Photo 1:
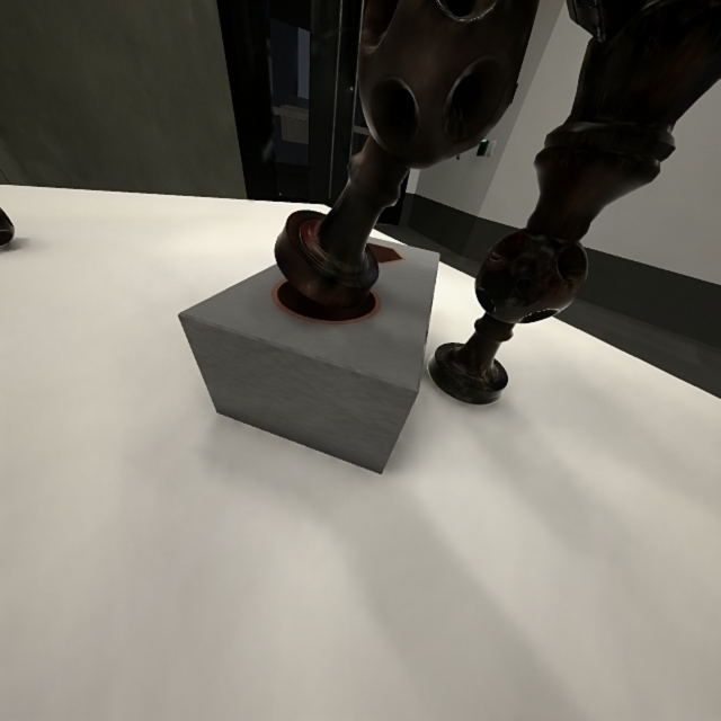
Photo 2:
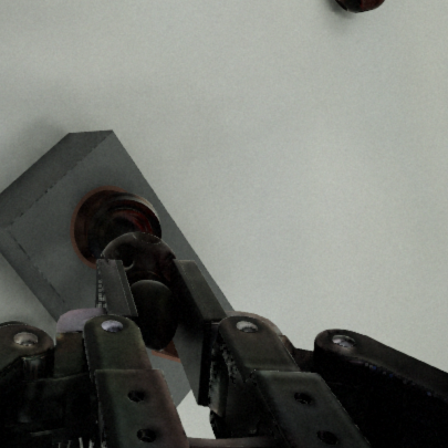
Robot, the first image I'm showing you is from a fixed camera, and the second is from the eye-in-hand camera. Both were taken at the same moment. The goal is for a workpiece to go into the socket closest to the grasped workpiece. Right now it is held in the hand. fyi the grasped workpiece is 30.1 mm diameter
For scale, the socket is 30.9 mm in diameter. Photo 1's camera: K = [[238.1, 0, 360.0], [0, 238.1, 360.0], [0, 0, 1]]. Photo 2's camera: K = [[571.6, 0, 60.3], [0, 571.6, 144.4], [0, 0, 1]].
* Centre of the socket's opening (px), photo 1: x=328, y=294
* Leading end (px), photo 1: x=324, y=270
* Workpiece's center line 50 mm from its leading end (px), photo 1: x=455, y=31
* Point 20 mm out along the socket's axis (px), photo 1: x=332, y=225
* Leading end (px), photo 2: x=121, y=228
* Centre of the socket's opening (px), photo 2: x=107, y=228
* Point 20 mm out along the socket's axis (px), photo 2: x=135, y=234
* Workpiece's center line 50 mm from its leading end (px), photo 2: x=141, y=278
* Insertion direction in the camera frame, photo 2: [-0.45, 0.01, 0.89]
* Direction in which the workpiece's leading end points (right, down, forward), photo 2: [-0.02, -0.17, 0.99]
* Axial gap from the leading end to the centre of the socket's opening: 6.9 mm
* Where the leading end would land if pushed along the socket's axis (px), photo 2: x=112, y=226
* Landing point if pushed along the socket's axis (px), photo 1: x=323, y=292

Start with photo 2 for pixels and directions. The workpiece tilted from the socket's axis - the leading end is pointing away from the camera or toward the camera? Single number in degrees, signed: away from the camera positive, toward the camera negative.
22

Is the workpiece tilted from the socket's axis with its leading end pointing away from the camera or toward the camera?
Away

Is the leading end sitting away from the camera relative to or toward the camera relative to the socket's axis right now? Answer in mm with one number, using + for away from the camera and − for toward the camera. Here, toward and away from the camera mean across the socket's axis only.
2.1

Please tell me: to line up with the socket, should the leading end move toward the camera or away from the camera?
Toward

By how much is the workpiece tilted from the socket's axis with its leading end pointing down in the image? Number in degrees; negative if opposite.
-16

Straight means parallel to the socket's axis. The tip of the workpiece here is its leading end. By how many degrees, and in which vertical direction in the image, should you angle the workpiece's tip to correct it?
16° down

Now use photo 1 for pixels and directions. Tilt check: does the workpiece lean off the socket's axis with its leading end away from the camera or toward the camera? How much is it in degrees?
Away, 17 deg

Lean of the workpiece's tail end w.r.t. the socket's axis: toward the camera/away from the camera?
Toward
